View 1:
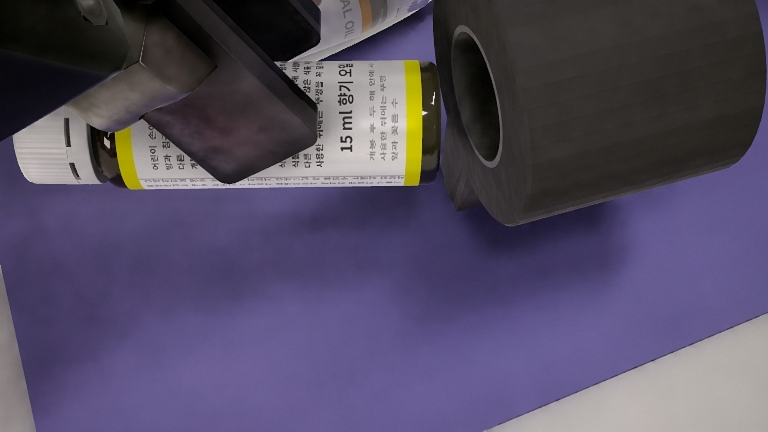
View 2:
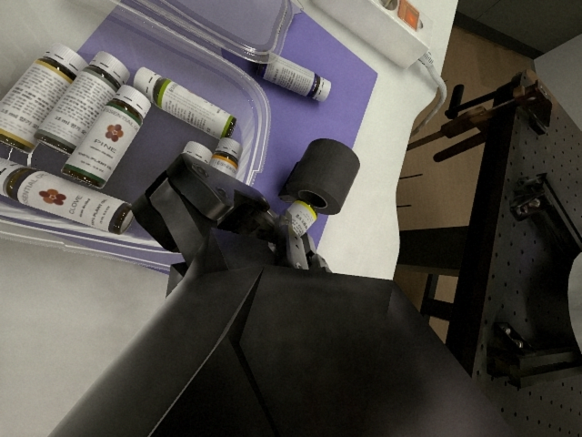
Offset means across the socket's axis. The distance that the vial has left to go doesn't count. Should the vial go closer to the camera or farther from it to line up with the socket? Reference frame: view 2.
Closer
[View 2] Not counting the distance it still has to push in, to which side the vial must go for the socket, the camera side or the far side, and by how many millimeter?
To the camera side, 4 mm.
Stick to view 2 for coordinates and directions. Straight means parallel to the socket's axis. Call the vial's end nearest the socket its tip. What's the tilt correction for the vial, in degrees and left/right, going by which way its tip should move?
13° left
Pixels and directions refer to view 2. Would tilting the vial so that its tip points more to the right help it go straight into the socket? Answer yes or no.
no
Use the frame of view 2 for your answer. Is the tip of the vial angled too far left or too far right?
Too far right
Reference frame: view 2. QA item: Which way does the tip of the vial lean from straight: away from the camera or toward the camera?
The tip leans 8° away from the camera.
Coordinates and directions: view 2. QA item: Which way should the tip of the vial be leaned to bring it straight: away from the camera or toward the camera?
The tip should be leaned 8° toward the camera.
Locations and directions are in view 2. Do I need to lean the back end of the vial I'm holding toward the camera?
No.
